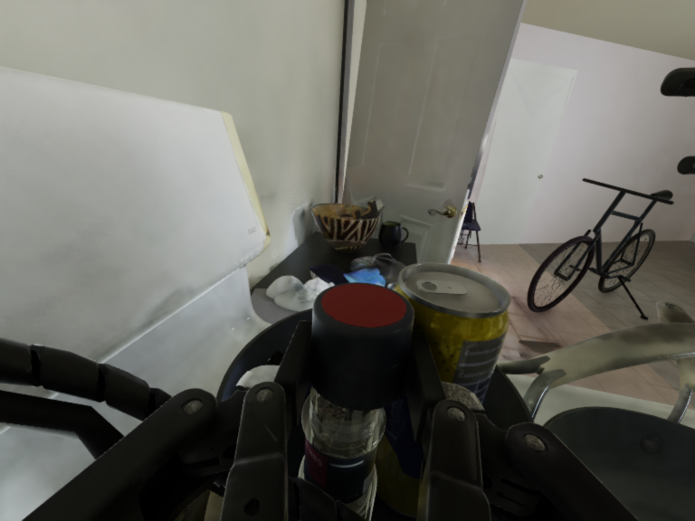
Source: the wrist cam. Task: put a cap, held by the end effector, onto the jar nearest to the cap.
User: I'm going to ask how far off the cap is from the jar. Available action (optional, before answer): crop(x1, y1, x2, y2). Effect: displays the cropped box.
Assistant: crop(240, 260, 460, 480)
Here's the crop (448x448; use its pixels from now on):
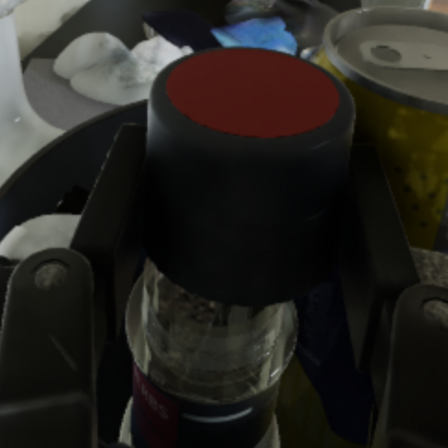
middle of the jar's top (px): (216, 270)
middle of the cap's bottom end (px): (240, 221)
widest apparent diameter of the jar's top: 145 px
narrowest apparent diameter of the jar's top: 118 px
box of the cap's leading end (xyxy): [138, 159, 341, 307]
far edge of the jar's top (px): (222, 218)
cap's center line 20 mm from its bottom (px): (247, 145)
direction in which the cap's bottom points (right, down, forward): [-0.06, 0.93, 0.36]
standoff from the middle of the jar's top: 15 mm
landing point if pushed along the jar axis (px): (234, 273)
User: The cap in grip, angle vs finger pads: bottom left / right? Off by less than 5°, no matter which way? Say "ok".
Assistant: ok
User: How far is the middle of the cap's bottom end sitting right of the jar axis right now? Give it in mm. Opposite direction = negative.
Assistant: 4
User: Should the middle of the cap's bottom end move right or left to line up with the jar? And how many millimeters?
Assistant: 4 mm left
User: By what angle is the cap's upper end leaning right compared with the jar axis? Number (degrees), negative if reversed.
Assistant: -0.8
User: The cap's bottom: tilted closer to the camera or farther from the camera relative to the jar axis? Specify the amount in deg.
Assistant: 1.3° closer
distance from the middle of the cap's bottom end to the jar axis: 4 mm
